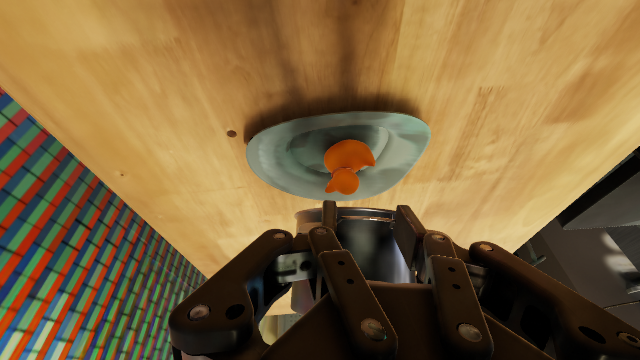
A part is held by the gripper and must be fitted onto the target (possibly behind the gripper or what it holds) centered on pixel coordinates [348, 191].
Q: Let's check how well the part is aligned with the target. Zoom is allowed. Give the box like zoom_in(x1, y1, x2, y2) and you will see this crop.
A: zoom_in(250, 100, 450, 300)
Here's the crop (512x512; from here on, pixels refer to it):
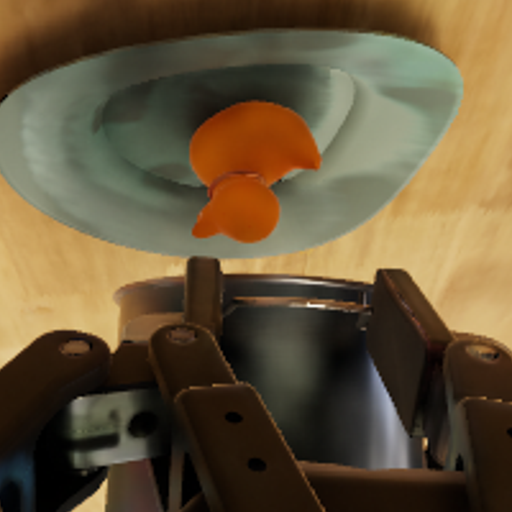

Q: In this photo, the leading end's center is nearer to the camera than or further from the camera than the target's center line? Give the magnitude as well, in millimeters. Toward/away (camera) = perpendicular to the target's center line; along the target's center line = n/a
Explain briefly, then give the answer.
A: Leading end at (265, 303), target at (251, 234)
Gap along the axis ≈ 33.4 mm
Pushed straight on, it lands at (251, 219)
Its miss has a component of 15.0 px nearer to the camera
Scale that way ≈ 1.7 px/mm
Offset = 15.0 / 1.7 = 8.8 mm
Final answer: nearer, 8.8 mm

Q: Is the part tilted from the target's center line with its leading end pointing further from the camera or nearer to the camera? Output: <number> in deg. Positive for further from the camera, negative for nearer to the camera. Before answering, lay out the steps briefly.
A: If it were straight, the part would be seen about 60° from end-on
It's seen about 81° from end-on
Its rear end leans 81 - 60 = 21° further from the camera, so its leading end points nearer to the camera
Final answer: -21

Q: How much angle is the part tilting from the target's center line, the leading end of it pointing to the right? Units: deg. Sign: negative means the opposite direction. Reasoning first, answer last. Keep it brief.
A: Leading end at (265, 303)
20 mm back along its center line: (264, 368)
If it were straight, that would be at (276, 361)
The difference has a component of 12.3 px to the left
At about 3.35 px/mm, that's 12.3 / 3.35 = 3.7 mm
Its rear end leans asin(3.7 / 20) = 11° that way, so its leading end points to the right
Final answer: +11

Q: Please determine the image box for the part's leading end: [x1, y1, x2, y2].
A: [112, 270, 427, 325]

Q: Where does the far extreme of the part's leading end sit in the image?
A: (278, 325)

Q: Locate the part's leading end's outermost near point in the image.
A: (247, 270)

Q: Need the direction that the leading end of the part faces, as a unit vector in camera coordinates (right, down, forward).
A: [0.05, -0.95, 0.30]

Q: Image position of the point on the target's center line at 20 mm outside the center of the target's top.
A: (259, 282)

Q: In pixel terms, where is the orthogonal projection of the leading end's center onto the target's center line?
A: (265, 317)

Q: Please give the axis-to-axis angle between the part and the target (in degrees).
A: 23°

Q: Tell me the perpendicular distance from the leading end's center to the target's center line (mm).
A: 8.9 mm
